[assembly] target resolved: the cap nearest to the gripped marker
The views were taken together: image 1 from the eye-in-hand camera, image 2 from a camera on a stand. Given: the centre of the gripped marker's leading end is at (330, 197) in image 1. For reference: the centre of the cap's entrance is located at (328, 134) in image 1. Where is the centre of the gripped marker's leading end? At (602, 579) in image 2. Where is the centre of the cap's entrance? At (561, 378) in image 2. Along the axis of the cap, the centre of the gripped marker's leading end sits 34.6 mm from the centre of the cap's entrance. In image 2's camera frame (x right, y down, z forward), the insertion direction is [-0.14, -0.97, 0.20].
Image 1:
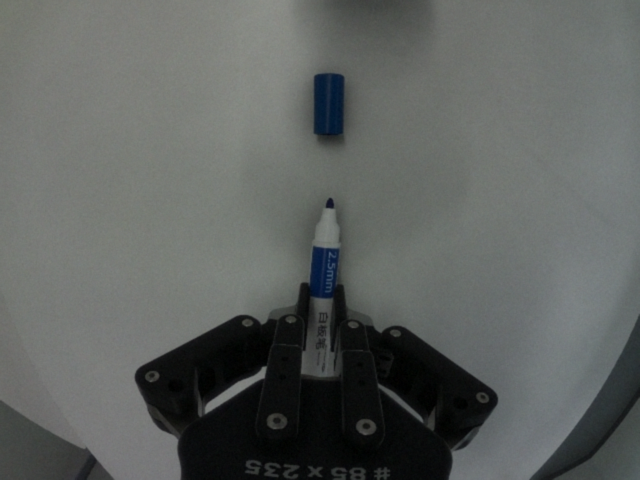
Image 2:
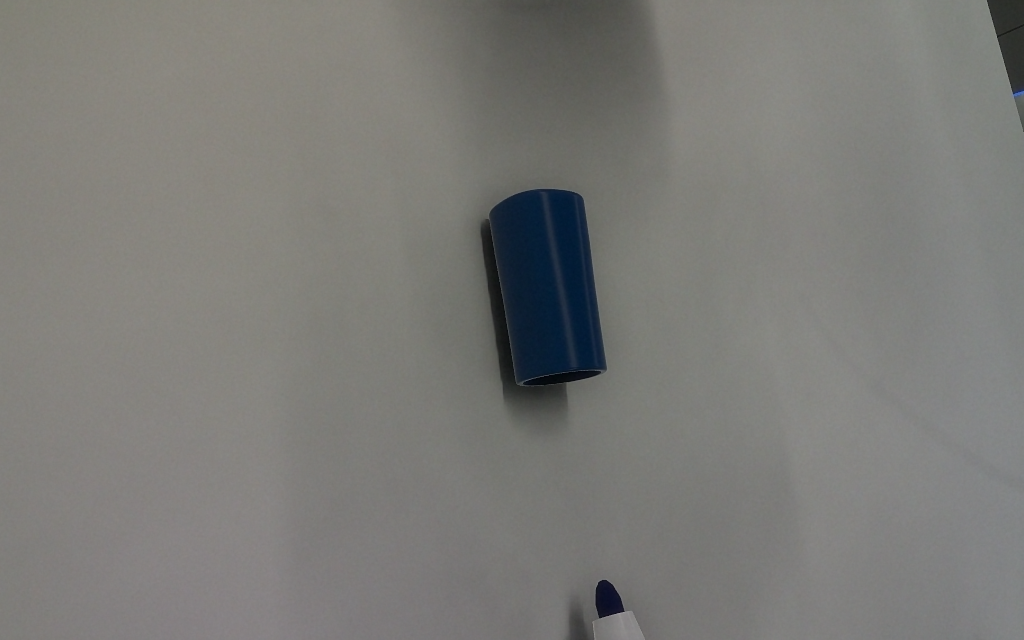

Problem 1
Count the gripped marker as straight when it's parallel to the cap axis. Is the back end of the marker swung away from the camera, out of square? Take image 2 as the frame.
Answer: No
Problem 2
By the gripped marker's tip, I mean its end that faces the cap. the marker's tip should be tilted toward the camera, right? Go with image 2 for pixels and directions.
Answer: yes
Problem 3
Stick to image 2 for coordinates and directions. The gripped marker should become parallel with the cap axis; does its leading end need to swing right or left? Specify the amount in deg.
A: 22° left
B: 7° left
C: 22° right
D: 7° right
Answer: D
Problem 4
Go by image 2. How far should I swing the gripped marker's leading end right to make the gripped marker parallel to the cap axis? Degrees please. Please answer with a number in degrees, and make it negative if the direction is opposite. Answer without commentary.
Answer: 7
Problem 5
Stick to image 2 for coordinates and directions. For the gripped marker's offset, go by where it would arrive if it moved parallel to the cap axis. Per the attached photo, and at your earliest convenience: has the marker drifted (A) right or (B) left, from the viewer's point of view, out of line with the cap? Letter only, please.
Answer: A
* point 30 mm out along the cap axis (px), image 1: (327, 189)
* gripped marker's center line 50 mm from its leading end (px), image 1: (322, 287)
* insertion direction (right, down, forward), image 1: [0.01, -0.95, -0.31]
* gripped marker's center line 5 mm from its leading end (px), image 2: (610, 610)
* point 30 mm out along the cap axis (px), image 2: (588, 553)
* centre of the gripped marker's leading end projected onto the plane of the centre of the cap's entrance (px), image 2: (571, 377)
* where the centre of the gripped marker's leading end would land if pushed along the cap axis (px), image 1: (331, 134)
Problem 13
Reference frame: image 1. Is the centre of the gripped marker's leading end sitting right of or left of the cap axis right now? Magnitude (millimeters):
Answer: right, 1.8 mm
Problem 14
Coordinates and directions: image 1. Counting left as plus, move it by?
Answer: 1.8 mm
